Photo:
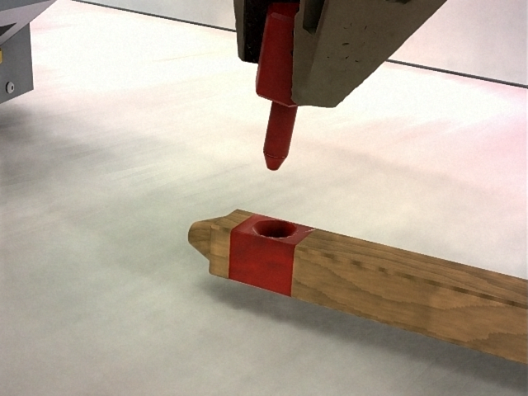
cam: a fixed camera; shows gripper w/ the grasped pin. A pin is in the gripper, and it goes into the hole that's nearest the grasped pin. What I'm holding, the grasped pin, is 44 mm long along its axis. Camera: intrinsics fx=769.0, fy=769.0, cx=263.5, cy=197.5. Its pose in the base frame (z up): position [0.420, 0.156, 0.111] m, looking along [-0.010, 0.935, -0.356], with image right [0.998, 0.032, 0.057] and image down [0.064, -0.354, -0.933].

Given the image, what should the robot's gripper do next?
Tilt the pin's rear end 7° left and 8° away from the camera, pivoting on its lower end. Shift the pin 1.7 mm right and 2.0 mm away from the camera. Then slide it straight in.
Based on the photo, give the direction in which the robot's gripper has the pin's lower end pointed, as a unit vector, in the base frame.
[-0.12, 0.13, -0.98]
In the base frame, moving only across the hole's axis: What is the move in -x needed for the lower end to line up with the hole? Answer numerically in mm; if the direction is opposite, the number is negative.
-1.8
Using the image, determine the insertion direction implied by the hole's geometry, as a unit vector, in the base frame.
[0.00, 0.00, -1.00]
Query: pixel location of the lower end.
(272, 168)
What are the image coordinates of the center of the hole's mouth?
(274, 228)
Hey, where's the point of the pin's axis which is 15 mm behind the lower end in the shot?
(282, 118)
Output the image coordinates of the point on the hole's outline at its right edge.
(294, 230)
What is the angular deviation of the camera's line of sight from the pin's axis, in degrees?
64°
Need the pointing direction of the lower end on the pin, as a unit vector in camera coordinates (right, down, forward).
[-0.17, 0.86, 0.48]
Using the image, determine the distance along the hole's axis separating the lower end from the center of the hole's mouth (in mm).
18.8 mm
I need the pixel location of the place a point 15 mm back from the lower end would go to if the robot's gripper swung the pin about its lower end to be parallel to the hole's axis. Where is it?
(275, 115)
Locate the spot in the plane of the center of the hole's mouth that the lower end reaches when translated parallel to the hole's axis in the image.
(268, 231)
